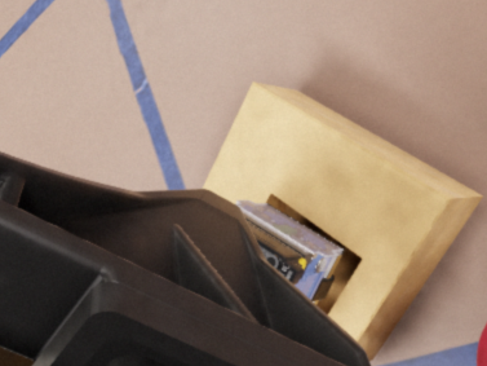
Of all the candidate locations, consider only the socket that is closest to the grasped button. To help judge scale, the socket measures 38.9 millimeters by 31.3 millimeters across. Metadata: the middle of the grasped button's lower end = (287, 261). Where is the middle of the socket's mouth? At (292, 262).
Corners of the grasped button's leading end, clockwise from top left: (265, 201), (349, 251), (311, 325), (234, 270)
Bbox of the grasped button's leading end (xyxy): [234, 201, 349, 325]
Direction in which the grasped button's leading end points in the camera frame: [0.66, 0.02, 0.75]
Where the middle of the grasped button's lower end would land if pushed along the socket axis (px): (290, 261)
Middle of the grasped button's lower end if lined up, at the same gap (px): (289, 262)

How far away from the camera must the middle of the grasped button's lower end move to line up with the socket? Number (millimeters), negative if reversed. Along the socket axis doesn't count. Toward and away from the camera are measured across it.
-0.6

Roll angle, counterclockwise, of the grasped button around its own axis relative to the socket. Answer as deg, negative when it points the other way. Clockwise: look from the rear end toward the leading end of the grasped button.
+5

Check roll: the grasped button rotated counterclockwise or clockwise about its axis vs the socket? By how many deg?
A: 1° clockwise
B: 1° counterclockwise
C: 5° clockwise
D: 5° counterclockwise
D

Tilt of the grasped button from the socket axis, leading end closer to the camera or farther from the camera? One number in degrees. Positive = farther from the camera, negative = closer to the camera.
+3

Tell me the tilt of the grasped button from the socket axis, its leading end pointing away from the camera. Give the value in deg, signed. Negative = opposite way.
+3
